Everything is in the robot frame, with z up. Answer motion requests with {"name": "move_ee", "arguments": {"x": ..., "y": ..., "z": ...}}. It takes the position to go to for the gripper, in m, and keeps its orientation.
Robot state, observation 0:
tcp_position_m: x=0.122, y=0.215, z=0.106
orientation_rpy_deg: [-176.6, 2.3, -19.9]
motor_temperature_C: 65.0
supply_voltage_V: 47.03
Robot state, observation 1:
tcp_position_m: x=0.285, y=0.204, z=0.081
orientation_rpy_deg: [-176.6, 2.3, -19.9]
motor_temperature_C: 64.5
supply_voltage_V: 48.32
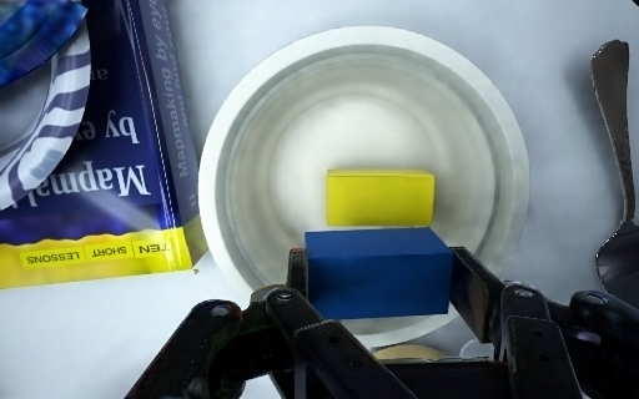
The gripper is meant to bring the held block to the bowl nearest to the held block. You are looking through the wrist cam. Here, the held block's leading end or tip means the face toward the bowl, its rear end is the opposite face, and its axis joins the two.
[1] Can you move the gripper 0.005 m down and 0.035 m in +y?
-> {"name": "move_ee", "arguments": {"x": 0.285, "y": 0.239, "z": 0.076}}

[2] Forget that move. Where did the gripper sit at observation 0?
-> x=0.122, y=0.215, z=0.106

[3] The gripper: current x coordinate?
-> 0.285 m
